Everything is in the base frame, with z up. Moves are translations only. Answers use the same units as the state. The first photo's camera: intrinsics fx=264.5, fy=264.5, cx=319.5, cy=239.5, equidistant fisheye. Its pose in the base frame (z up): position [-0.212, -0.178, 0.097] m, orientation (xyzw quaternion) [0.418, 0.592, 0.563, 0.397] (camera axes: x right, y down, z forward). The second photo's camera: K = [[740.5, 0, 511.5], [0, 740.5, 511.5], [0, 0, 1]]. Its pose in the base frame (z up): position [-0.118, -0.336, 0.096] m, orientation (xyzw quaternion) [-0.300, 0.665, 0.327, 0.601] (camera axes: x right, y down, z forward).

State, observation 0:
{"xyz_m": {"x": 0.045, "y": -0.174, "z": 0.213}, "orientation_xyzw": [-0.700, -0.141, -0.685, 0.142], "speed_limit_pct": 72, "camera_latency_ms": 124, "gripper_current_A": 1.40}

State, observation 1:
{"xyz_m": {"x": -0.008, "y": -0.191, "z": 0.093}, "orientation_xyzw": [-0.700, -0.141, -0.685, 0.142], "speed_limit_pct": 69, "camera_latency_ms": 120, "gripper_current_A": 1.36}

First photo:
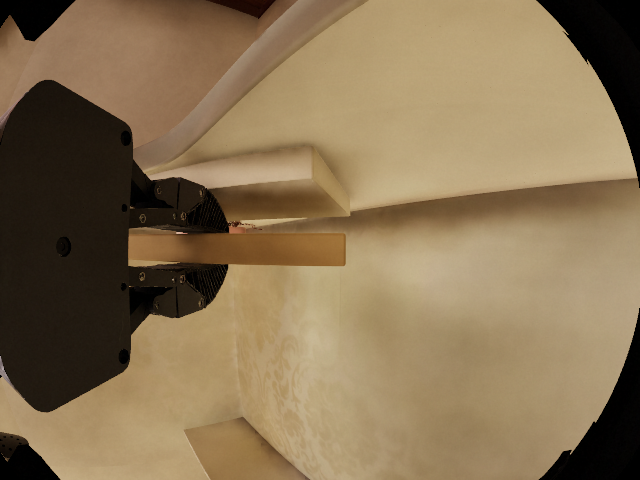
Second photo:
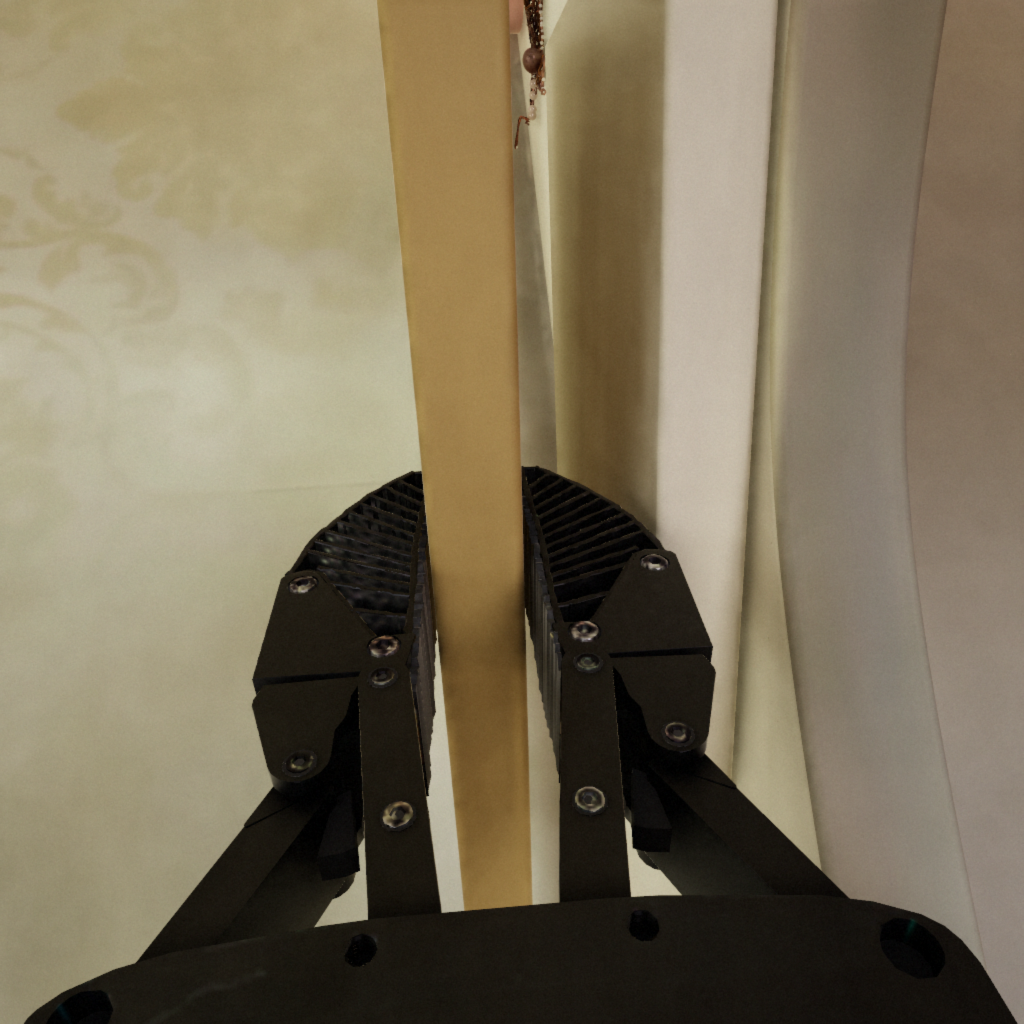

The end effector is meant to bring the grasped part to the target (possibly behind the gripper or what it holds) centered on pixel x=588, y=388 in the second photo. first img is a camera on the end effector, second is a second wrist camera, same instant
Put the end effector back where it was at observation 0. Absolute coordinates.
{"x": 0.045, "y": -0.174, "z": 0.213}
